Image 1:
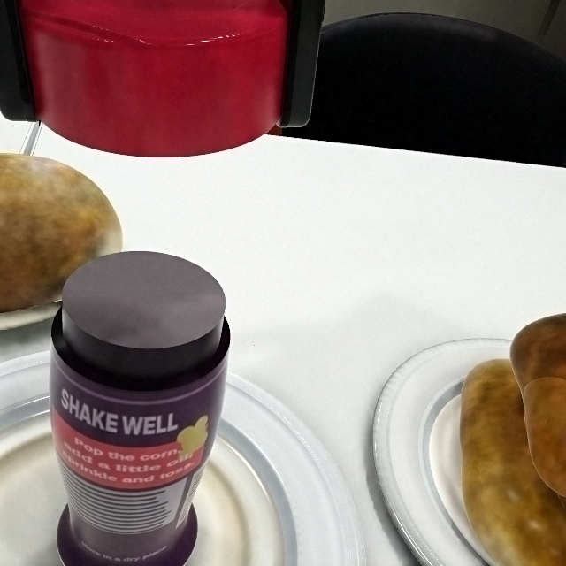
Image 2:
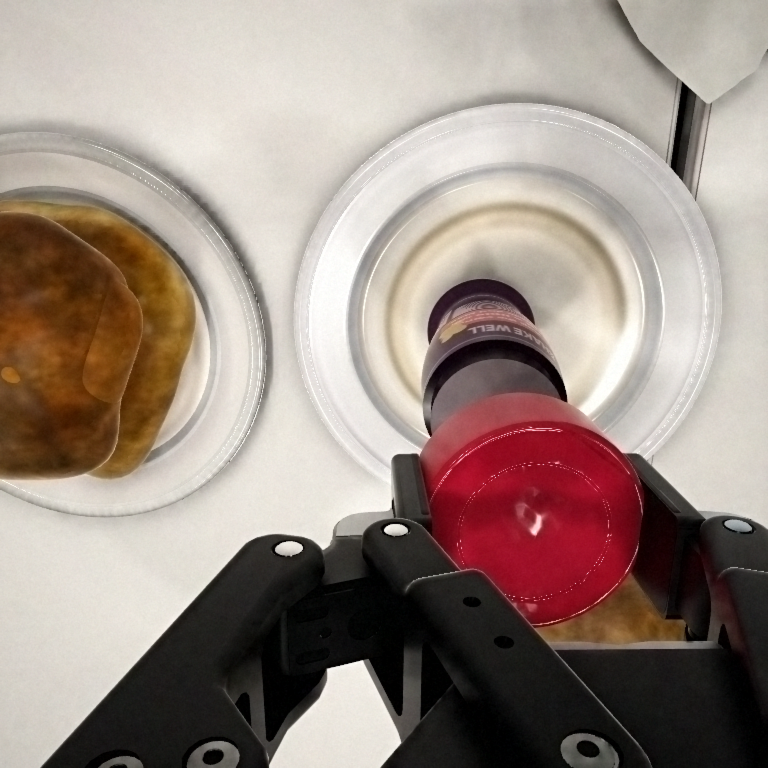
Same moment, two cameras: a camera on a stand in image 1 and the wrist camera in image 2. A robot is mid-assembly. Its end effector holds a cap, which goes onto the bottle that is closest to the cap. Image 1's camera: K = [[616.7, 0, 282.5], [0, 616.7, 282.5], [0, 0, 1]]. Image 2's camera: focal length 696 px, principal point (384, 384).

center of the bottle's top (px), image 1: (146, 294)
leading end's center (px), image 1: (162, 101)
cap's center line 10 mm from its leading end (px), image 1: (160, 52)
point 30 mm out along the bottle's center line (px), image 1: (153, 193)
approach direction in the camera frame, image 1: [-0.18, 0.81, 0.56]
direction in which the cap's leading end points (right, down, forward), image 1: [-0.08, 0.77, 0.63]
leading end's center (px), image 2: (513, 489)
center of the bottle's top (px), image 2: (496, 422)
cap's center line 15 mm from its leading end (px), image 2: (528, 519)
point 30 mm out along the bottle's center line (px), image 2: (504, 464)
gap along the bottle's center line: 54.5 mm
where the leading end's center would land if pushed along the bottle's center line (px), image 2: (497, 405)
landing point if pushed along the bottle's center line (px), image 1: (147, 308)
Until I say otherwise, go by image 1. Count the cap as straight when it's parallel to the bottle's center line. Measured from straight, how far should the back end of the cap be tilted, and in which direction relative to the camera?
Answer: 3°, away from the camera
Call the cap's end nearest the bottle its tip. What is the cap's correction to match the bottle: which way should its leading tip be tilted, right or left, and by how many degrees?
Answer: Left, 6 degrees
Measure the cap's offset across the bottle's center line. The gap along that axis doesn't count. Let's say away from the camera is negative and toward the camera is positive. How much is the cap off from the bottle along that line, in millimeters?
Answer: +5.6 mm
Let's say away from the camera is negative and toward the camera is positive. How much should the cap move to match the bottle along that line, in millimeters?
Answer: -5.6 mm
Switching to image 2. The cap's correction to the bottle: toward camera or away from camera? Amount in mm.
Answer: Away from camera, 5.5 mm.
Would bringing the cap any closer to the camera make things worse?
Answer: Yes
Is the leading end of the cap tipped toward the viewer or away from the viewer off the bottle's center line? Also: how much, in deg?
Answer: 1° away
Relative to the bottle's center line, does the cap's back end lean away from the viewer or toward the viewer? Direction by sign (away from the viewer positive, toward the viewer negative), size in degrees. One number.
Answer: -1
